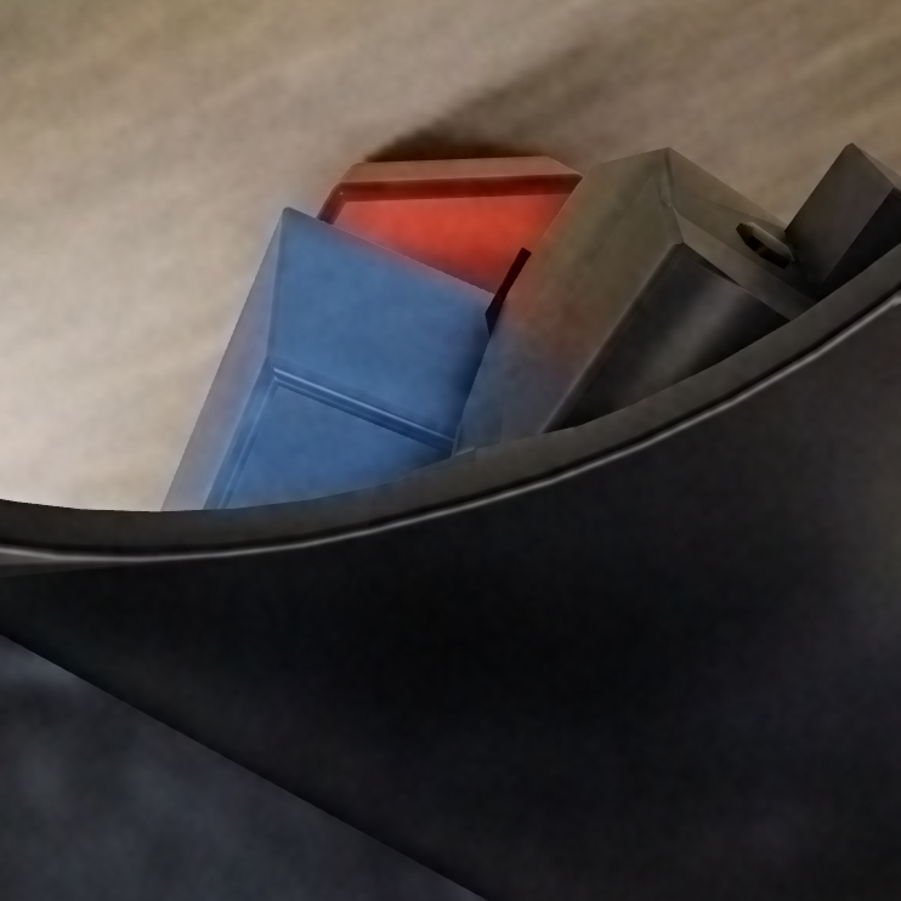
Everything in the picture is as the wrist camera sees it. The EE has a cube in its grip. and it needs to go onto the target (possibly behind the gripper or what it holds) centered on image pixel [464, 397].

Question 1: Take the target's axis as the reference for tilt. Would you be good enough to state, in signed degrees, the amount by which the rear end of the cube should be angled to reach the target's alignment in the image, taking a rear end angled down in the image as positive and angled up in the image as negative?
-11°

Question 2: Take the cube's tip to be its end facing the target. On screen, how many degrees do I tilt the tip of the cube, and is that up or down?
11°, down

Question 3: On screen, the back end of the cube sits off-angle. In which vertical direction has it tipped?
Down

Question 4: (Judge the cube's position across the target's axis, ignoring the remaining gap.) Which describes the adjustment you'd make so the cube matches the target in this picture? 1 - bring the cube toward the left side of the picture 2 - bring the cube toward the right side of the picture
2

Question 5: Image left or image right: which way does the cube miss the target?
Image left
